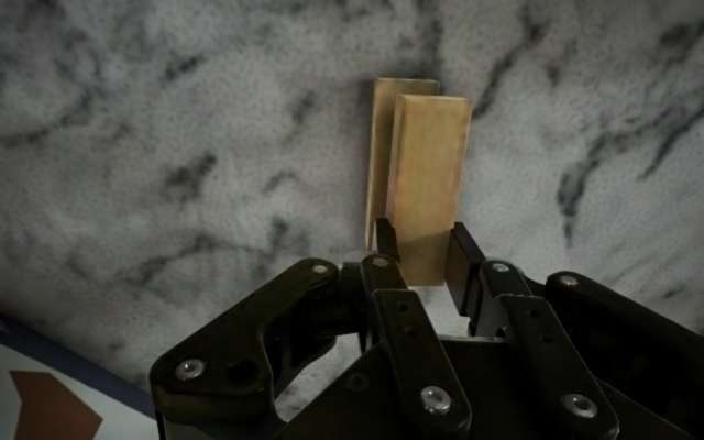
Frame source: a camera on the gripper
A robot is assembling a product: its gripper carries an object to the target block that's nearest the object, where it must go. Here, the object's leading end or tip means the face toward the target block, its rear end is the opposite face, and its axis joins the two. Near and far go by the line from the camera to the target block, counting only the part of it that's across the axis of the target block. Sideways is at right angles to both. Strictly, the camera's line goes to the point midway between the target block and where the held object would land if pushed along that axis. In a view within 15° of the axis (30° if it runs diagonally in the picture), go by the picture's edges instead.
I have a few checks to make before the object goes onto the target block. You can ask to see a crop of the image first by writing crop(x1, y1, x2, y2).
crop(280, 0, 670, 390)
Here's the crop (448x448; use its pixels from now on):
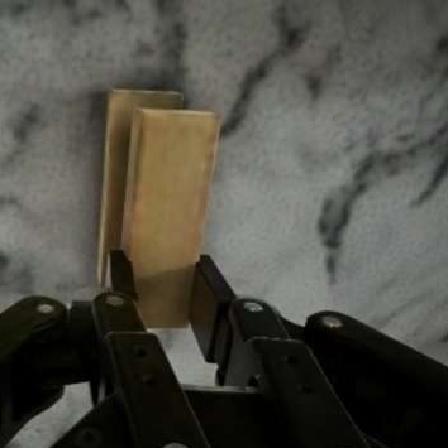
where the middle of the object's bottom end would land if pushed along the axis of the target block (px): [152, 210]

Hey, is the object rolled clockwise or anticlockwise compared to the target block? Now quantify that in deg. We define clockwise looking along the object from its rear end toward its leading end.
clockwise, 1°
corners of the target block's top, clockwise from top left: [110, 90], [184, 93], [162, 289], [99, 288]

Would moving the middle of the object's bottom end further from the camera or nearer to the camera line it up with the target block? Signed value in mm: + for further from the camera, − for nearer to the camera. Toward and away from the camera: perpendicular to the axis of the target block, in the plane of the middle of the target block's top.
-6.9

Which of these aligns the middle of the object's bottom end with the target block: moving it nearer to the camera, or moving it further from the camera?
nearer
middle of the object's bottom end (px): [156, 217]
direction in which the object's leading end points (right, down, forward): [-0.10, -0.37, 0.92]
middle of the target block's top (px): [138, 198]
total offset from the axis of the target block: 7.2 mm
